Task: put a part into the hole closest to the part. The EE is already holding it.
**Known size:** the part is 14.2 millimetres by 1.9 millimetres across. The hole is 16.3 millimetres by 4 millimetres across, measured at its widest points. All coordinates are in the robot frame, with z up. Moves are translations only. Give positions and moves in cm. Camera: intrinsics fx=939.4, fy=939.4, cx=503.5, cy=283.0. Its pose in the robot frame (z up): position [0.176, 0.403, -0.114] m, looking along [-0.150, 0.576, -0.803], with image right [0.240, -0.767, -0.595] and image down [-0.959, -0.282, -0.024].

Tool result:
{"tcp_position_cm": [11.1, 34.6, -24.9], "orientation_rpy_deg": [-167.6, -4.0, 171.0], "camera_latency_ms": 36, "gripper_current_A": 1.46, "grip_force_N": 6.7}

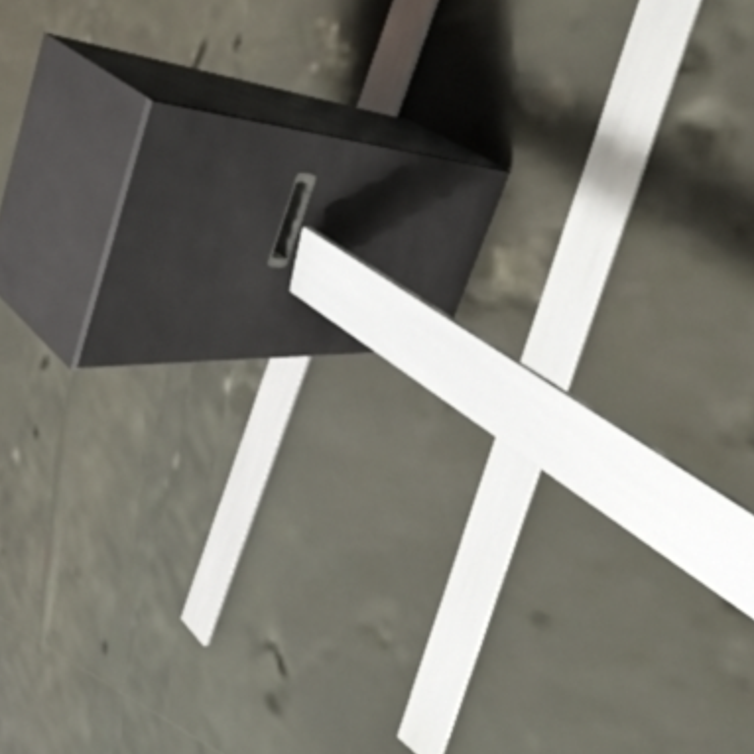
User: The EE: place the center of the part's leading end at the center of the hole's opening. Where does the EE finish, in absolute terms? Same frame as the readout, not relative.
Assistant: [11.8, 34.7, -24.6]

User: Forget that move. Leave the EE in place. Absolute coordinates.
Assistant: [11.1, 34.6, -24.9]

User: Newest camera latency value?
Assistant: 36 ms
